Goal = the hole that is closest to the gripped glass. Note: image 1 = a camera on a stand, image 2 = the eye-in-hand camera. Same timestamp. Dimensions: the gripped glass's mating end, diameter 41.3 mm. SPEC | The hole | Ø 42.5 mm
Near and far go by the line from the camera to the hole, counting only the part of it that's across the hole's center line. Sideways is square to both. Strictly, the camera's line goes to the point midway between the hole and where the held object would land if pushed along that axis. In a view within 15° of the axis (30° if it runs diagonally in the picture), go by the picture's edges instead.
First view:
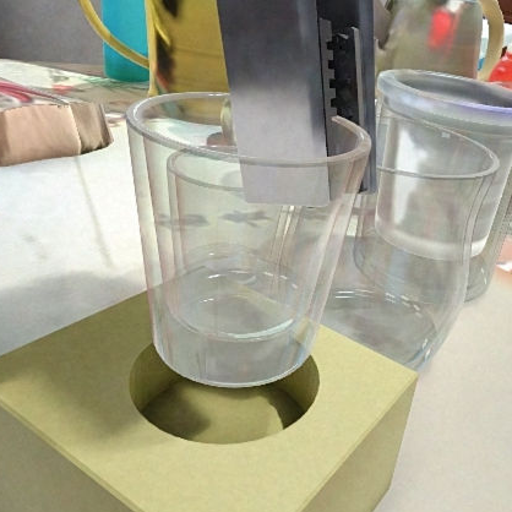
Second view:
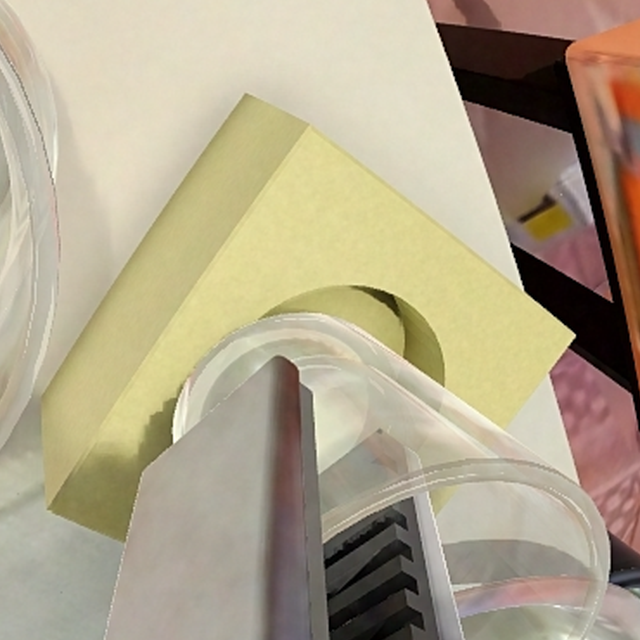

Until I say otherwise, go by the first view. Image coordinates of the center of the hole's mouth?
(228, 373)
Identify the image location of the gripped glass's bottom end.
(236, 337)
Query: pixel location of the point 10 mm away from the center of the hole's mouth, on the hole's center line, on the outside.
(231, 338)
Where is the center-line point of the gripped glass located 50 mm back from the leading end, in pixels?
(253, 141)
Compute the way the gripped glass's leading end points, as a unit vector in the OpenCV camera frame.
[-0.17, 0.90, 0.40]
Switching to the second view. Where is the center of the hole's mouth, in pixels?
(332, 403)
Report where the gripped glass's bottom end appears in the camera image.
(286, 417)
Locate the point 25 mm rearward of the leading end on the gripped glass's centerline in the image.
(338, 504)
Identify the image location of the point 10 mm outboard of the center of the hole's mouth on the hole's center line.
(353, 432)
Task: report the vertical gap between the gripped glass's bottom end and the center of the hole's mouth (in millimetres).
3 mm
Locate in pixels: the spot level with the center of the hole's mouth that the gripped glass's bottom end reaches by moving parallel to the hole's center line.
(280, 407)
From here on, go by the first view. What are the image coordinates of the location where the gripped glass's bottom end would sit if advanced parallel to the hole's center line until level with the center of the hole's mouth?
(235, 349)
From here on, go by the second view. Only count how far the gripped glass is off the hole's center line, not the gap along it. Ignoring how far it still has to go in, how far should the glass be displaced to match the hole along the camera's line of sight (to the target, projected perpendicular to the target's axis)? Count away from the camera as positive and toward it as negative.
+5 mm
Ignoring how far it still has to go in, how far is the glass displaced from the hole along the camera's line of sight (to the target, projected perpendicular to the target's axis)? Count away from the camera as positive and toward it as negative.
-5 mm
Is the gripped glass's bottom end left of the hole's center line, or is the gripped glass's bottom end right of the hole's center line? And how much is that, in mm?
left, 8 mm
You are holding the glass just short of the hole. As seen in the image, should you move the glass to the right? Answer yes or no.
Yes
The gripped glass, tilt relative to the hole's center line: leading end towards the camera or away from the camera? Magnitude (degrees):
0°
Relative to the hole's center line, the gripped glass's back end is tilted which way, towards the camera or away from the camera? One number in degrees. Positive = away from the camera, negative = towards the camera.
0
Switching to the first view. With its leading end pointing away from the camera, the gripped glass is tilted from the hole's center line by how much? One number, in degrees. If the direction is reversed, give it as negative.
0
